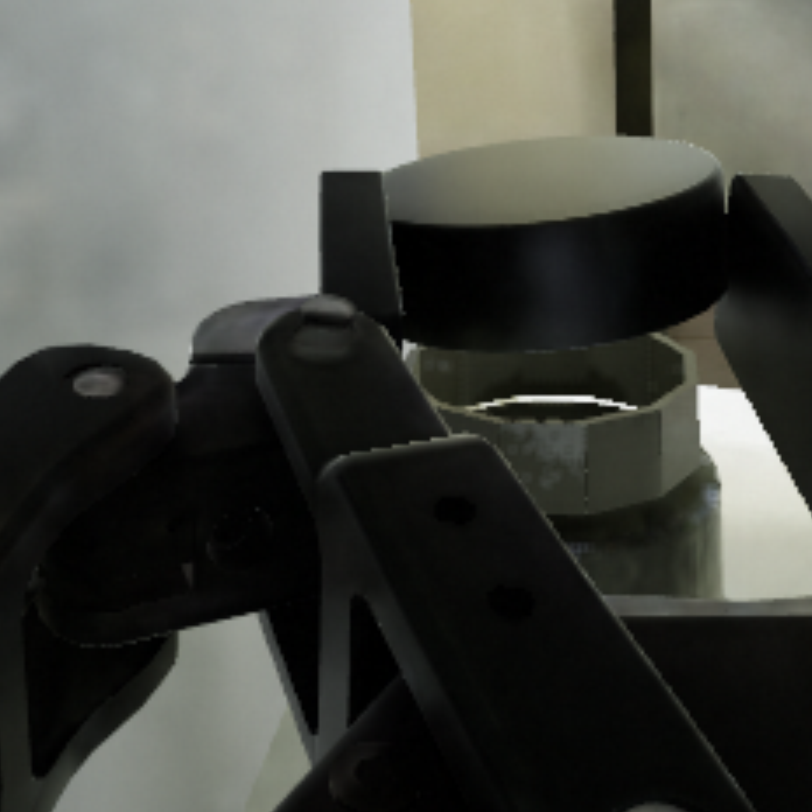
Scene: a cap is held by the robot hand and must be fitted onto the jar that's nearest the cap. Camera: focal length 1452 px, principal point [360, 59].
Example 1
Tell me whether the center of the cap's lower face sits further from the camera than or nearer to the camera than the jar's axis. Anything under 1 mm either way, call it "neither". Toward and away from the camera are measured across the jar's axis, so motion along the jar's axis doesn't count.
Nearer
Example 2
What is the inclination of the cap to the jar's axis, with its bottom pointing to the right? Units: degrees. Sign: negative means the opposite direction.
4
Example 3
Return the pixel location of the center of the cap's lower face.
[544, 290]
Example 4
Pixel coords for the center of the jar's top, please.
[547, 365]
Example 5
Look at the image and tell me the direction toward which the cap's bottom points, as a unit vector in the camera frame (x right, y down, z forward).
[0.13, 0.98, 0.14]
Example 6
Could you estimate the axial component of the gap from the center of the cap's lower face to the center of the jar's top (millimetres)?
13 mm
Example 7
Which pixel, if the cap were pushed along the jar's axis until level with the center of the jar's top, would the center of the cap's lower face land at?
[547, 394]
